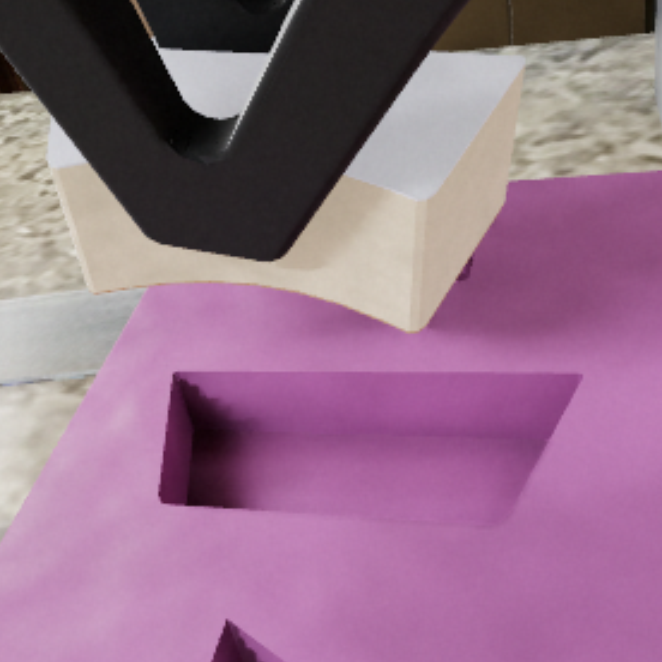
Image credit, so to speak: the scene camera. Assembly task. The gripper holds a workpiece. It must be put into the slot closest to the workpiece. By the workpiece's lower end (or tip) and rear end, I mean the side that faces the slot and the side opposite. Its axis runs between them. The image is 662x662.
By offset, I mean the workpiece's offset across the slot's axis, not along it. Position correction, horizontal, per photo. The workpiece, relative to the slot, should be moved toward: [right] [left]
Right
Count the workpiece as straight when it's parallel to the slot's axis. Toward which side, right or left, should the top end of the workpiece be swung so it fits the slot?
left
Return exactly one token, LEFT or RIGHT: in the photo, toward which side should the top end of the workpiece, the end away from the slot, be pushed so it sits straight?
LEFT
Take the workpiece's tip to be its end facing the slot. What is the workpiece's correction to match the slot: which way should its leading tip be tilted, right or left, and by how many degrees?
Right, 6 degrees
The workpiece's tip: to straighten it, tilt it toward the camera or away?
Toward, by 14°.
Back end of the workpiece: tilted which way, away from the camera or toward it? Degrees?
Toward the camera, 14°
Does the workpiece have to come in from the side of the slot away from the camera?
Yes
